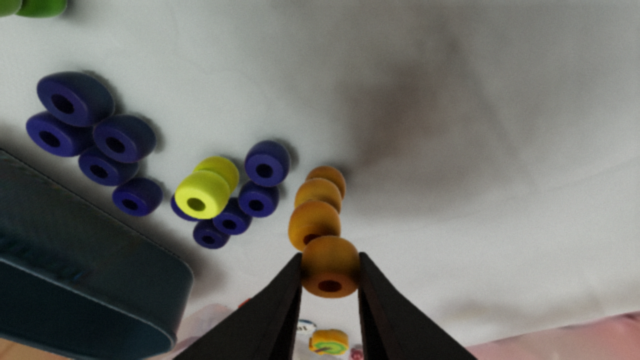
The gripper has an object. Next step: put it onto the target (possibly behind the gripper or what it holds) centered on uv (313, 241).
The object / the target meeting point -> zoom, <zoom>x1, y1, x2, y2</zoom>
<zoom>250, 180, 400, 330</zoom>
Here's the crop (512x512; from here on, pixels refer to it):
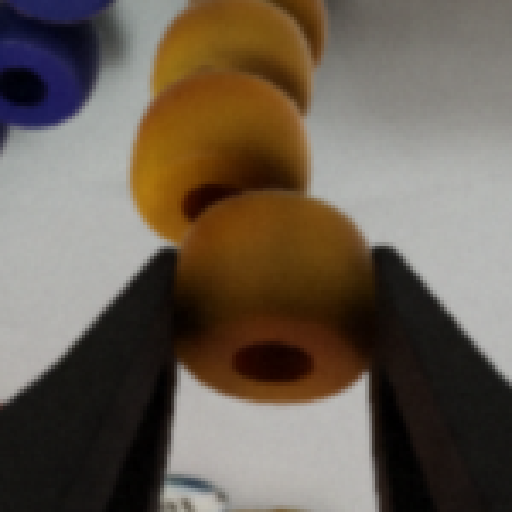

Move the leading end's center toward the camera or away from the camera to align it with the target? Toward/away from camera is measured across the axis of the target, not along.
Toward

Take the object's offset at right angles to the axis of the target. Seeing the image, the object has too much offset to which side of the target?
The right

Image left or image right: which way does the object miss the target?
Image right

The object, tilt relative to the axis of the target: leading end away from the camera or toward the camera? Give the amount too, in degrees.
Toward, 3 degrees

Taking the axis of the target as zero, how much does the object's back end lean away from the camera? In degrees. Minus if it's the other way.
3

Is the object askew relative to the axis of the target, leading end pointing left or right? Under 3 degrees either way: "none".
none

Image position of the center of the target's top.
(217, 208)

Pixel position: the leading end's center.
(275, 239)

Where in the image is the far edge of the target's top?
(216, 260)

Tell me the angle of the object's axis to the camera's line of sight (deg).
56 degrees

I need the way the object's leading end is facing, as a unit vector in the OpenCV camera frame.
[0.06, -0.62, 0.79]

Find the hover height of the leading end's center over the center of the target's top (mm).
3.7 mm

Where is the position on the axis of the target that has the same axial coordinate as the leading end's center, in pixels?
(215, 228)

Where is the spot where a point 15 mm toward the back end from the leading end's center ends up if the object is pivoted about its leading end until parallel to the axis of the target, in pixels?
(274, 334)

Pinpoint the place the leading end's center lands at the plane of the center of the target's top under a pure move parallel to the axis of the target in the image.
(276, 218)

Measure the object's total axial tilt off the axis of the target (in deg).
3 degrees
